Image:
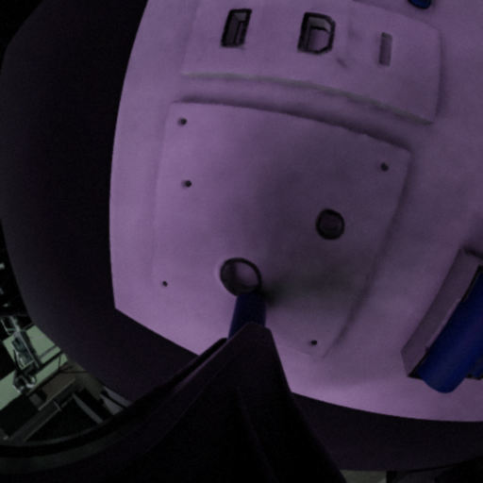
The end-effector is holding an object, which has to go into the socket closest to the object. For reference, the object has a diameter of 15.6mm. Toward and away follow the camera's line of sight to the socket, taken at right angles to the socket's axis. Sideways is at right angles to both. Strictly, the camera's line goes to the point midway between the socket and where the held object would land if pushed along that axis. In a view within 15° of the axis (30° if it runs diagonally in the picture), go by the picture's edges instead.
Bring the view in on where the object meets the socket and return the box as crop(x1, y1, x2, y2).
crop(190, 230, 310, 350)
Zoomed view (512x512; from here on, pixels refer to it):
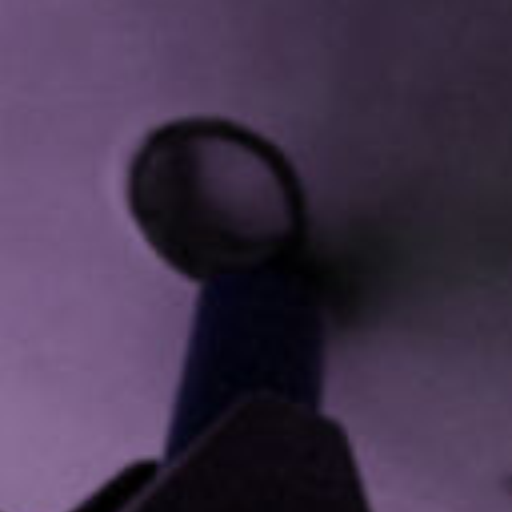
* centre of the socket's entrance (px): (216, 205)
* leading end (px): (262, 311)
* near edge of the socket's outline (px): (251, 151)
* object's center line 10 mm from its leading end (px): (253, 375)
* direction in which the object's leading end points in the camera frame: [0.13, -0.50, 0.86]
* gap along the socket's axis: 2.7 mm
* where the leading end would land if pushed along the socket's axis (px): (269, 299)
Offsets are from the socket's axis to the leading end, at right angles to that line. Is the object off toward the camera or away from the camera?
away from the camera
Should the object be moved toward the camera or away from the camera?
toward the camera
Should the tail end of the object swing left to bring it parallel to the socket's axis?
yes
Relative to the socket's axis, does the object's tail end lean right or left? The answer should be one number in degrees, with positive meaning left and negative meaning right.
-16
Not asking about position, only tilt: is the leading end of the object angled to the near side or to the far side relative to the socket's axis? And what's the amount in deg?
4 degrees to the near side
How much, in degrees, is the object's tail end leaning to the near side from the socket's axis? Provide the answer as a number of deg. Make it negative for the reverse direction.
-4
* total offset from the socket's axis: 13.0 mm
